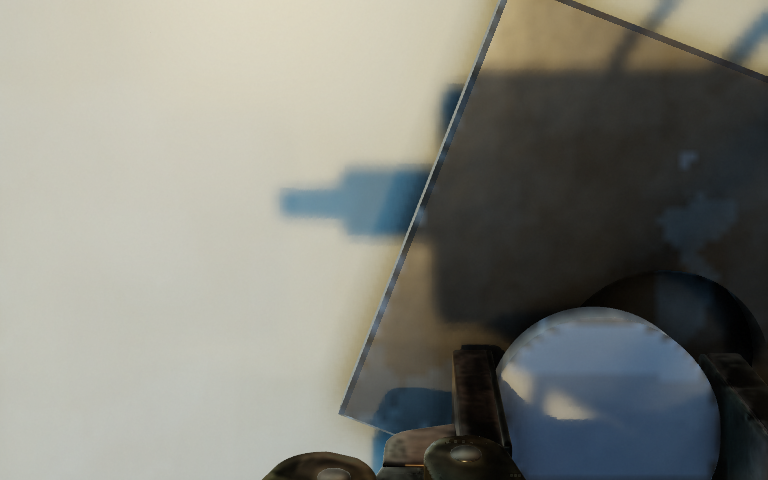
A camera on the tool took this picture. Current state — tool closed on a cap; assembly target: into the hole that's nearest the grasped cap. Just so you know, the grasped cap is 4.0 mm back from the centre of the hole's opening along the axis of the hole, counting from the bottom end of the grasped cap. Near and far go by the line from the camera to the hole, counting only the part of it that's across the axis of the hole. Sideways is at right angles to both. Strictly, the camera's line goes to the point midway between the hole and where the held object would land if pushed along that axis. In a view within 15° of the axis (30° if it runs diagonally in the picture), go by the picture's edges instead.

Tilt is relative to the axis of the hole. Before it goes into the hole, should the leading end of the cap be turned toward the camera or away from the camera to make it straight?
toward
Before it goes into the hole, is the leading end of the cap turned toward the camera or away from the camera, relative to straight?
away
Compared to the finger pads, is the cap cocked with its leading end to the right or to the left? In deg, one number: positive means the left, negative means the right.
-5.8
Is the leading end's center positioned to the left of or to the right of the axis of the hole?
Left
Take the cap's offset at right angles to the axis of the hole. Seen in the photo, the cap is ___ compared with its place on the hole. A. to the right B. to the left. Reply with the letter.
B
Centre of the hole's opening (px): (659, 374)
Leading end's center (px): (593, 411)
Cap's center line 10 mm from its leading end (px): (599, 423)
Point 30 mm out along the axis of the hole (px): (705, 438)
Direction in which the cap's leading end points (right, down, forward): [0.13, -0.04, 0.99]
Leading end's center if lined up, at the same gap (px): (665, 381)
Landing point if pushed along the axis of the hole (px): (590, 403)
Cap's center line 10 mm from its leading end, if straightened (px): (603, 432)
